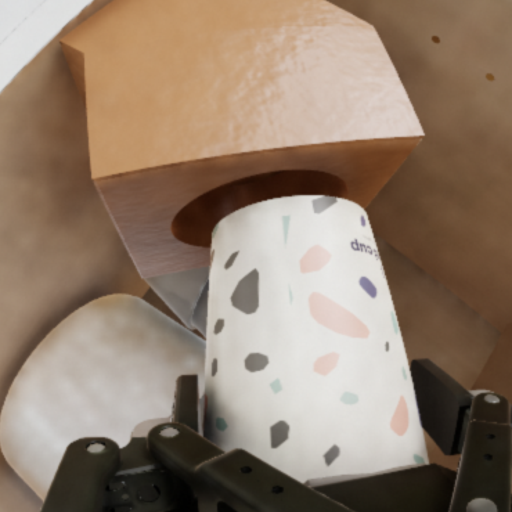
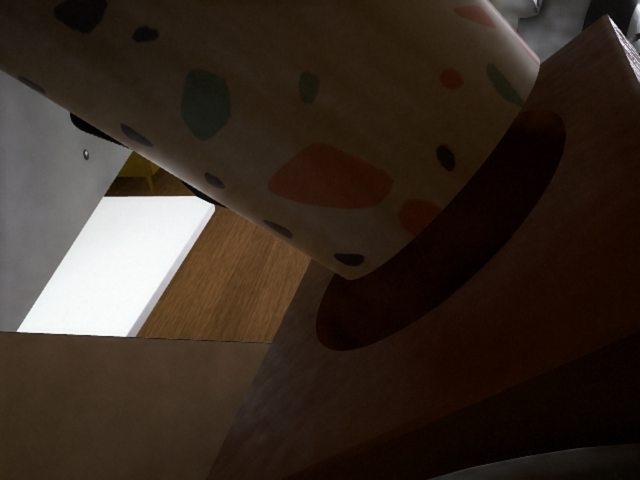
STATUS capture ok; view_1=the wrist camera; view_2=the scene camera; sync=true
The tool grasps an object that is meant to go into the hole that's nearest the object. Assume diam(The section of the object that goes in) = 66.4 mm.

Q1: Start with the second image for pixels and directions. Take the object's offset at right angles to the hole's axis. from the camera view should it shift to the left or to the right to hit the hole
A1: to the left
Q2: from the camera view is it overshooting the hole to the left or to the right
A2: to the right
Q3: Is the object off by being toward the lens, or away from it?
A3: Toward the lens, 2.2 mm.
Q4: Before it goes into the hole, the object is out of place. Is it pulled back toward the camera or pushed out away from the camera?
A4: Pulled back
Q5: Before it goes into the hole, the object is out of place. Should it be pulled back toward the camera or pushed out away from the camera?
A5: Pushed out
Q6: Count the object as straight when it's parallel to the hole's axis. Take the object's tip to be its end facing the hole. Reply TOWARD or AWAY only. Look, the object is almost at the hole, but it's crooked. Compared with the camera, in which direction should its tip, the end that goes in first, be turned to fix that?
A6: AWAY
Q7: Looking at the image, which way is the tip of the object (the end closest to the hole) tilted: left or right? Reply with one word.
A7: right
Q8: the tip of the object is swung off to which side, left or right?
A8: right
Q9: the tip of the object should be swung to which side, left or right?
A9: left
